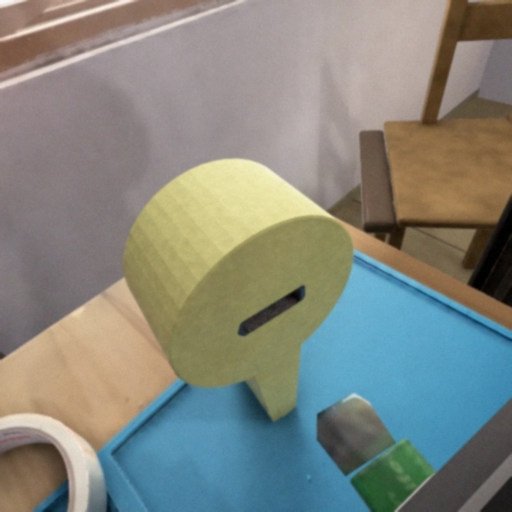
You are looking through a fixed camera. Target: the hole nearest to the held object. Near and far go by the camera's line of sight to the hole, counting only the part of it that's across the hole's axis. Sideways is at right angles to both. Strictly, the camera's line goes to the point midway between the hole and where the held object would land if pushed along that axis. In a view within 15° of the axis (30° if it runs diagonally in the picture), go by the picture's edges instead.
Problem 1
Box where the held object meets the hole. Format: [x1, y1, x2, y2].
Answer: [170, 212, 470, 512]
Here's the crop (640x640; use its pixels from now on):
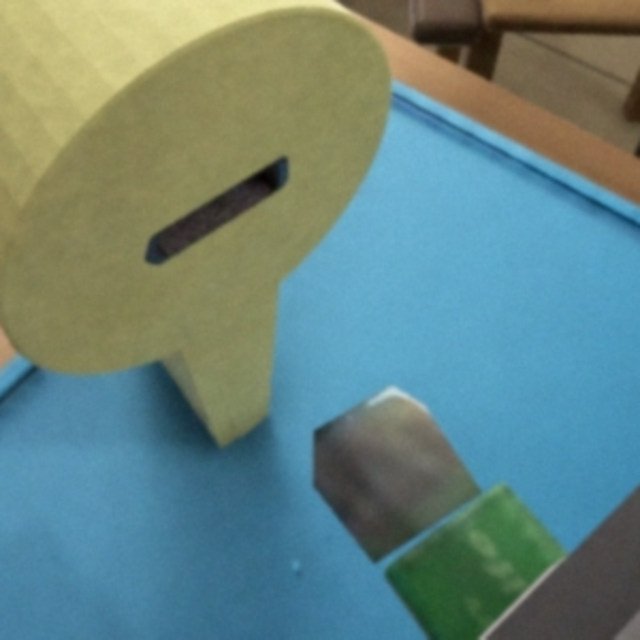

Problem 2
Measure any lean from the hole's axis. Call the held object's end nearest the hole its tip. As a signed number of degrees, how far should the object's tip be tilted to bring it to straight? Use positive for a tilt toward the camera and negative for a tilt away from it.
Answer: -8°

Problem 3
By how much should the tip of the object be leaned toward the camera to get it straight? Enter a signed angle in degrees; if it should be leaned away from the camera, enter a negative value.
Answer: -8°

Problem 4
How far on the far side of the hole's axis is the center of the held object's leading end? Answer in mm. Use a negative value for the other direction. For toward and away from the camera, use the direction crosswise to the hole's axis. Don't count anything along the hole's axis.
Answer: 9.6

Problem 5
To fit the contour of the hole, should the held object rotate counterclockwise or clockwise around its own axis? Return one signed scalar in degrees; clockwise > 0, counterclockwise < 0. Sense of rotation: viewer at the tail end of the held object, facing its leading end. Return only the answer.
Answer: 0
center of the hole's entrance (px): (218, 211)
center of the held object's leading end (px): (345, 406)
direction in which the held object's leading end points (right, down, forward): [-0.56, -0.66, 0.50]
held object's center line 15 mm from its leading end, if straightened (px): (420, 496)
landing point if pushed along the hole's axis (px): (216, 250)
